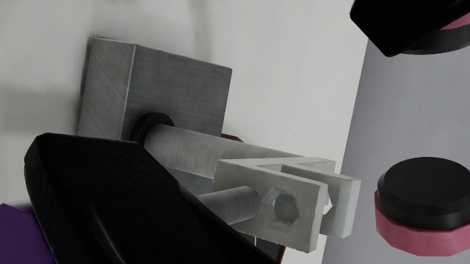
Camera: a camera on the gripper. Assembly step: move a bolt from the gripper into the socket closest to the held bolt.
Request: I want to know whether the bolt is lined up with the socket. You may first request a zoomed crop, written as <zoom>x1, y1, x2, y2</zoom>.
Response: <zoom>180, 134, 310, 264</zoom>
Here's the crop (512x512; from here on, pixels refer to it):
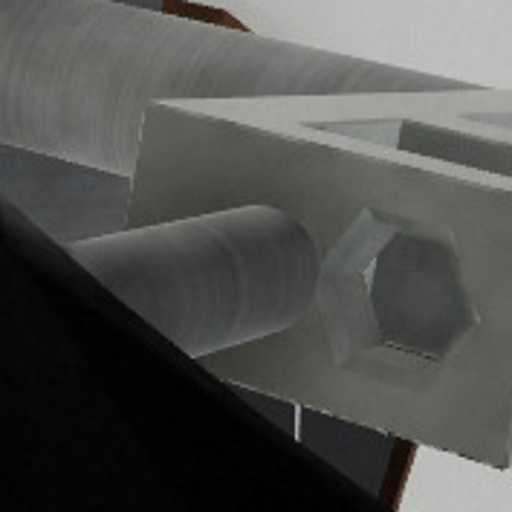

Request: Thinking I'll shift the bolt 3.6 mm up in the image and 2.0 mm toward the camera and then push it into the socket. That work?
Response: No. That move goes the wrong way. Swing the bolt's back end 2° up in the image, pivoting on its leading end. Shift the bolt 3.6 mm down in the image and 2.0 mm toward the camera. Then slide it straight in.

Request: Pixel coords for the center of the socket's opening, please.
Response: (393, 298)

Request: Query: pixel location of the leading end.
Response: (283, 263)

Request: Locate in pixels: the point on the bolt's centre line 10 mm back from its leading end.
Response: (201, 284)

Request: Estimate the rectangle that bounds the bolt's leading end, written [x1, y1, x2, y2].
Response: [237, 209, 330, 316]

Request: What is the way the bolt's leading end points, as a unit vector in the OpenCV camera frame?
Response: [0.51, -0.02, 0.86]

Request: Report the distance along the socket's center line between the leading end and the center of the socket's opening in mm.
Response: 10.4 mm

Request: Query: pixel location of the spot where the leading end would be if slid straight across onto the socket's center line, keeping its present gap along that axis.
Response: (322, 314)

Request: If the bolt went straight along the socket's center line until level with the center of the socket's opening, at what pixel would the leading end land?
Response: (355, 250)
